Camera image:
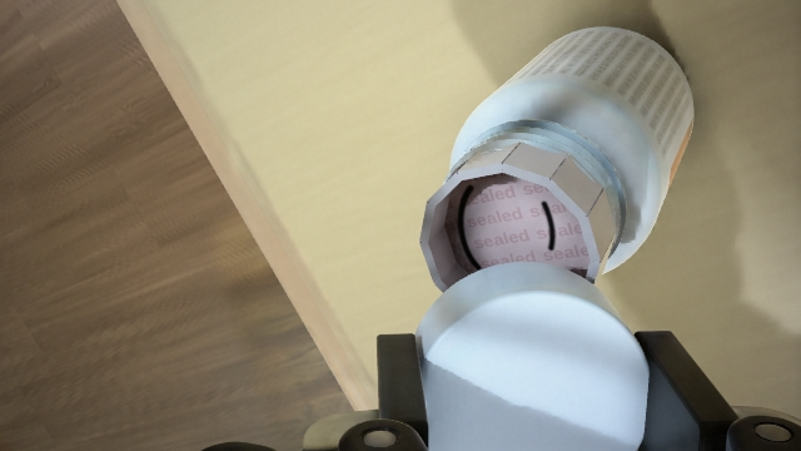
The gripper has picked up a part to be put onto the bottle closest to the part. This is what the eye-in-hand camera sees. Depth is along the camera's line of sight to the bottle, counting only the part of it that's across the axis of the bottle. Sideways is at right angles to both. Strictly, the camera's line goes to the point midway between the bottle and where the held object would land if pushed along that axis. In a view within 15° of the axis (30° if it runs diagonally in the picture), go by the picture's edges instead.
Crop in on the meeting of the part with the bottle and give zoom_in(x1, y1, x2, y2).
zoom_in(320, 41, 730, 451)
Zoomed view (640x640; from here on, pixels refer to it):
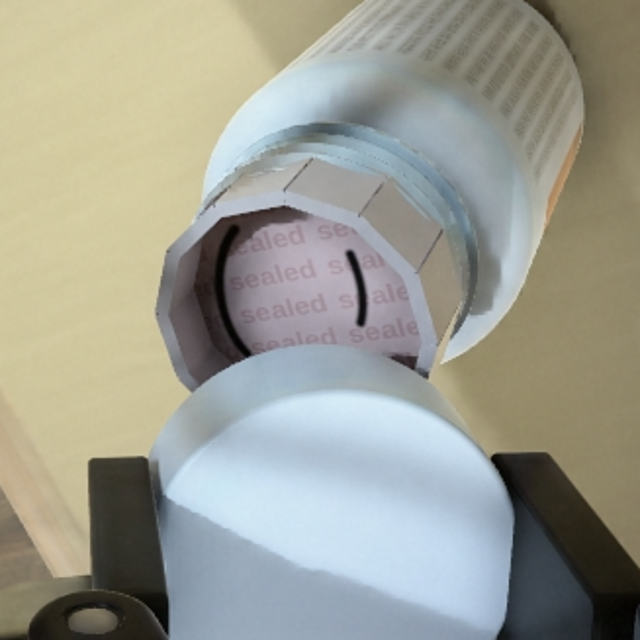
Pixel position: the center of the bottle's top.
(290,328)
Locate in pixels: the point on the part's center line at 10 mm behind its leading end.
(323,543)
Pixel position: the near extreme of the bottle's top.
(358,213)
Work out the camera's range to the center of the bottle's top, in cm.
17.9 cm
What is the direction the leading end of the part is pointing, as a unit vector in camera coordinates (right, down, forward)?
[-0.02, -0.27, 0.96]
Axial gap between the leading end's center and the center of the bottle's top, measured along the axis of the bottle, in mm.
11 mm
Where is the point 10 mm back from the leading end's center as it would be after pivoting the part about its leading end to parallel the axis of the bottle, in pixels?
(286,552)
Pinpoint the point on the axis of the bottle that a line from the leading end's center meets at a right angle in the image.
(262,368)
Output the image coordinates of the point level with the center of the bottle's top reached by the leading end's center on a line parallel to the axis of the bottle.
(335,463)
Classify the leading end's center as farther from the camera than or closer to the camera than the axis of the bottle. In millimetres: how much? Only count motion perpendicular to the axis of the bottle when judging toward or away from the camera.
14 mm farther
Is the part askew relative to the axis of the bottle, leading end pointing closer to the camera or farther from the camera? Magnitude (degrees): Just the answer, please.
21° farther
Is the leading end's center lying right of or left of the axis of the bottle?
right
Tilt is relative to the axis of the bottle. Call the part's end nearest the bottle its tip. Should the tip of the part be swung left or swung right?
It should be swung right.
